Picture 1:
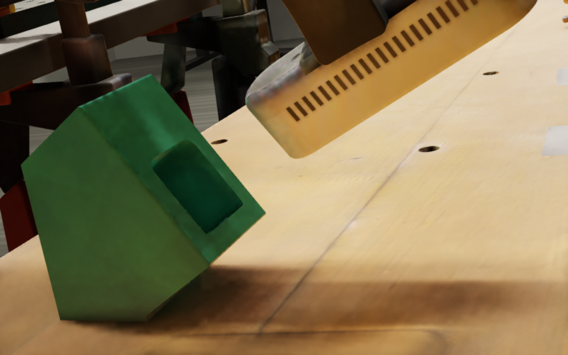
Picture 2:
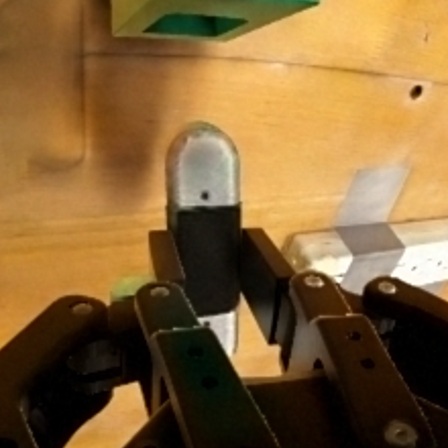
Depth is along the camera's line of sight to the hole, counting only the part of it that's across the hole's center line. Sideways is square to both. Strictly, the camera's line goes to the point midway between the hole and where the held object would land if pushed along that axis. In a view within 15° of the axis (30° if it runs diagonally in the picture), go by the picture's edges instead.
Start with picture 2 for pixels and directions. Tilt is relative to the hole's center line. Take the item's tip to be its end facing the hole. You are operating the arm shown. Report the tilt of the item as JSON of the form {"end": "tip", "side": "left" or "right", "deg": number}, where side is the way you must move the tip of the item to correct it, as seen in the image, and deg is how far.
{"end": "tip", "side": "right", "deg": 2}

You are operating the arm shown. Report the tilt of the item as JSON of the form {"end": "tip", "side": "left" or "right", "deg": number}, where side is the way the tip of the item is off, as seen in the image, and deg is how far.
{"end": "tip", "side": "left", "deg": 2}

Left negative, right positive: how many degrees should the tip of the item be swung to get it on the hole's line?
2°

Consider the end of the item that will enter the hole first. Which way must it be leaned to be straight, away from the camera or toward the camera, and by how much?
Away from the camera, 7°

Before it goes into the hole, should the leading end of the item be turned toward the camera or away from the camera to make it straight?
away

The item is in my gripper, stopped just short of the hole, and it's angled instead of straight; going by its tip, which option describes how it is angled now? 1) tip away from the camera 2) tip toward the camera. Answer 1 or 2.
2
